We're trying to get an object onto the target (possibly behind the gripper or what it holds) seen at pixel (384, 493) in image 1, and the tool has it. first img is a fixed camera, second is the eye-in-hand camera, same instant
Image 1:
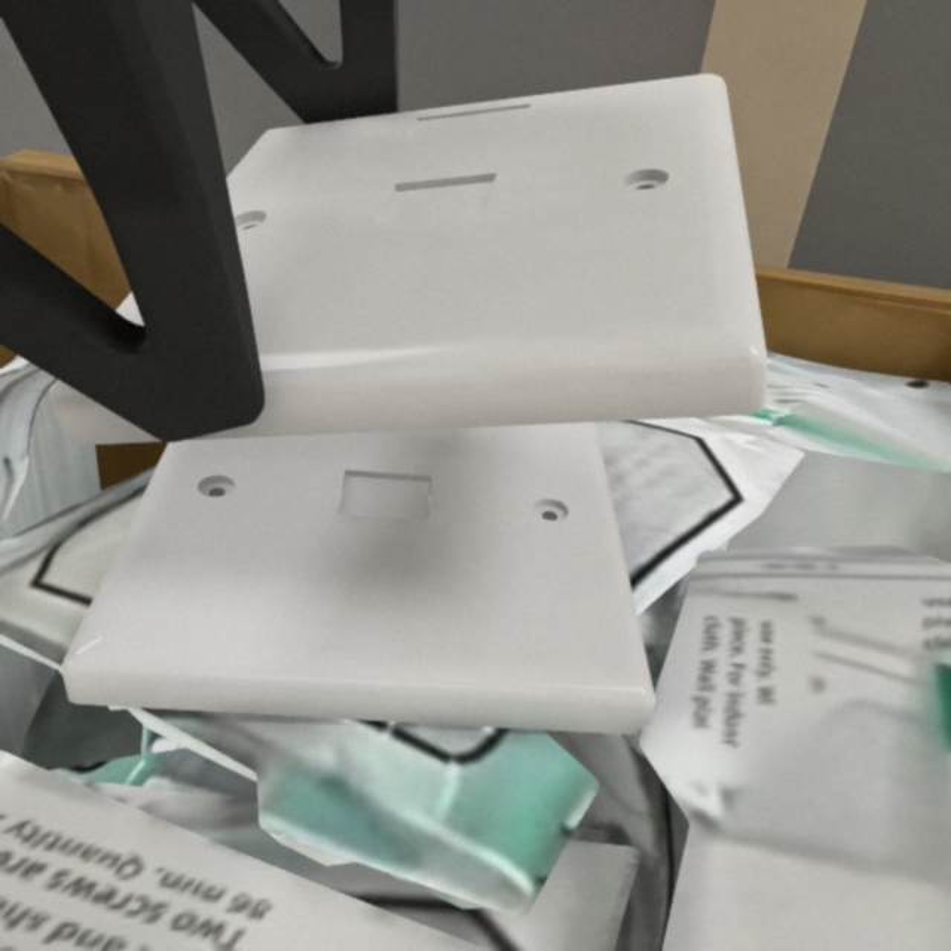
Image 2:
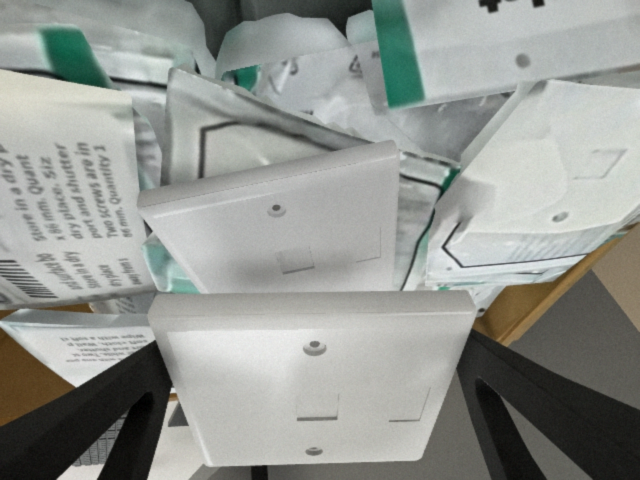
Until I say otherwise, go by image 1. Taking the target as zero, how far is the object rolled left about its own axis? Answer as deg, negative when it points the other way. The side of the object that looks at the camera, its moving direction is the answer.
+10
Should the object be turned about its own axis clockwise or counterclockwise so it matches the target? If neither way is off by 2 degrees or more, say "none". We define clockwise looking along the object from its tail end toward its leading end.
counterclockwise
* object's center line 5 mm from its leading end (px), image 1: (440, 225)
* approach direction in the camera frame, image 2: [-0.16, -0.76, 0.62]
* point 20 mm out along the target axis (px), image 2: (301, 303)
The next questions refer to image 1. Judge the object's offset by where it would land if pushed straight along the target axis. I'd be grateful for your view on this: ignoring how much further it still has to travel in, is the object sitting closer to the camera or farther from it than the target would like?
closer
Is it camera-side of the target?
Yes.
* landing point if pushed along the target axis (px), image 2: (296, 272)
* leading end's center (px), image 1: (447, 255)
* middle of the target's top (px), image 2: (295, 261)
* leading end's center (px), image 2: (313, 383)
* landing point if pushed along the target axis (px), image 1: (428, 498)
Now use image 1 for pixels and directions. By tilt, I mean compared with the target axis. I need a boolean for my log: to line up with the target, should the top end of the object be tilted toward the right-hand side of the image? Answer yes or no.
yes
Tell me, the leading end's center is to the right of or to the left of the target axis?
right
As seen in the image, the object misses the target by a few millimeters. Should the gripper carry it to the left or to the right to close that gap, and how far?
To the left, 8.2 mm
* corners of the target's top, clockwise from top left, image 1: (203, 367), (586, 395), (651, 677), (68, 646)
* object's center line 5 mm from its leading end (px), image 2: (314, 396)
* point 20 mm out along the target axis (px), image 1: (388, 400)
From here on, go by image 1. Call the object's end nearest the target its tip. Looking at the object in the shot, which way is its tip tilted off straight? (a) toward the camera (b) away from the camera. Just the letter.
b
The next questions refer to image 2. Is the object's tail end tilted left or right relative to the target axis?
left
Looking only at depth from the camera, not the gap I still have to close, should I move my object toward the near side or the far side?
Toward the near side.
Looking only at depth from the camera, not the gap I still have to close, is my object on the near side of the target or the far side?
It's on the far side.
